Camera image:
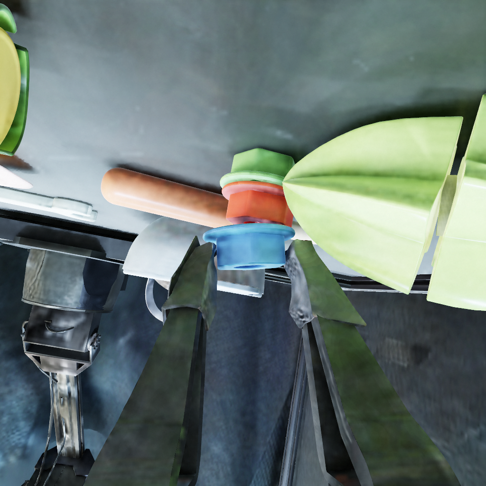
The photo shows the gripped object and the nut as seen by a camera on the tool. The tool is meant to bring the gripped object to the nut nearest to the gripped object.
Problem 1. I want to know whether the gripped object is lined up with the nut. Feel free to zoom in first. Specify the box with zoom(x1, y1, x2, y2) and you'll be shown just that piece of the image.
zoom(190, 150, 330, 290)
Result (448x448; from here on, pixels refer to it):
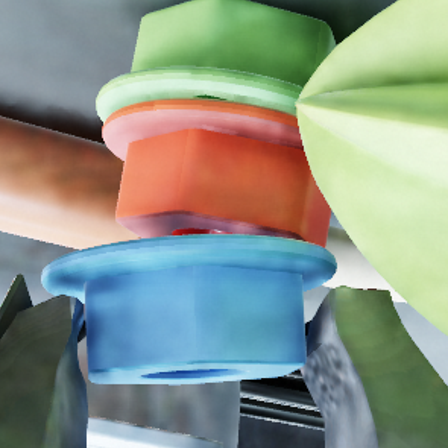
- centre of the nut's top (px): [220, 242]
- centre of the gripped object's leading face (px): [188, 264]
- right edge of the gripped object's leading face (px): [334, 258]
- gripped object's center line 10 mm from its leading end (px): [192, 348]
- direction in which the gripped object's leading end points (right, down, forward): [-0.04, -0.99, 0.16]
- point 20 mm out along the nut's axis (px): [194, 397]
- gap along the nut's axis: 5.2 mm
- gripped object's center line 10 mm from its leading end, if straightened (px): [174, 347]
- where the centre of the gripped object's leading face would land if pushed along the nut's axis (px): [195, 221]
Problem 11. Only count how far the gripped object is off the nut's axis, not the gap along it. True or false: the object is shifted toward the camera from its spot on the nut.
True
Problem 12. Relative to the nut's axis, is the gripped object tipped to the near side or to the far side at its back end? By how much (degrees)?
1° to the near side
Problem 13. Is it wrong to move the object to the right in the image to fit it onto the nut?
No
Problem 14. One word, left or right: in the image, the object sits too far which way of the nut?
left
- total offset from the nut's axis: 9.9 mm
